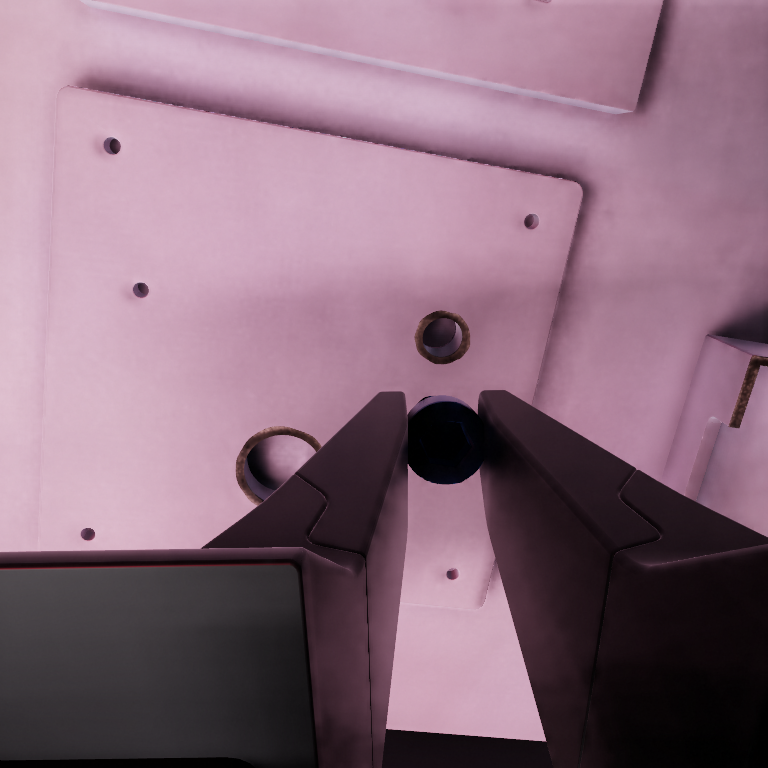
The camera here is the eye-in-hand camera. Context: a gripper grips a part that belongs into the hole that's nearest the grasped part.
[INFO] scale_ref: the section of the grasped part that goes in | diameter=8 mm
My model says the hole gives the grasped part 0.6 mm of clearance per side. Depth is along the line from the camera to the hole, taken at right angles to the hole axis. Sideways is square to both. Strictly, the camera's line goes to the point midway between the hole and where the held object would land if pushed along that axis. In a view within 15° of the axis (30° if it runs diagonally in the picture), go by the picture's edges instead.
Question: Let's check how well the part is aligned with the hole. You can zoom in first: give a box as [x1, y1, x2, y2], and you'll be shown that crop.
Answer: [310, 270, 630, 590]
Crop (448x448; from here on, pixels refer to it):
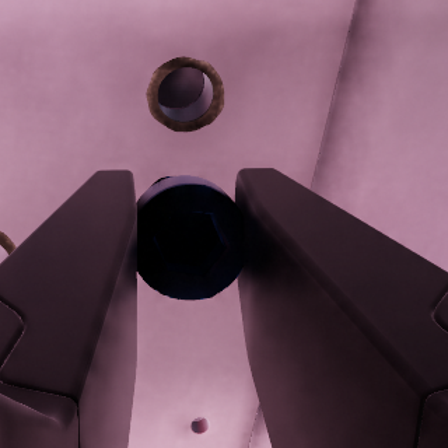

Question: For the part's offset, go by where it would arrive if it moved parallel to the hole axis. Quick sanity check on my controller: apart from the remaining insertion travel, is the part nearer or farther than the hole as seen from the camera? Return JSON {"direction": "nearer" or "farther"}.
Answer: {"direction": "farther"}

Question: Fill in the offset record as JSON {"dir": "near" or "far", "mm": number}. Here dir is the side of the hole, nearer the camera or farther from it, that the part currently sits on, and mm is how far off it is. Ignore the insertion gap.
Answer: {"dir": "far", "mm": 2.2}

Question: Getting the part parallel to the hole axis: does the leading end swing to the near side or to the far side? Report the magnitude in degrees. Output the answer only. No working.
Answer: 13 degrees to the near side

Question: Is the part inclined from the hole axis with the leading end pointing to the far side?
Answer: yes
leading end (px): [172, 205]
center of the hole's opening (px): [185, 95]
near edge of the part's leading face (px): [157, 179]
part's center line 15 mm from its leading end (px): [180, 223]
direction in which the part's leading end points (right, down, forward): [0.01, -0.09, 1.00]
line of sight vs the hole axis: 16 degrees
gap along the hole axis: 34.9 mm
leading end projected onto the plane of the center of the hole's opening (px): [141, 134]
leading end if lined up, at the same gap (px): [228, 156]
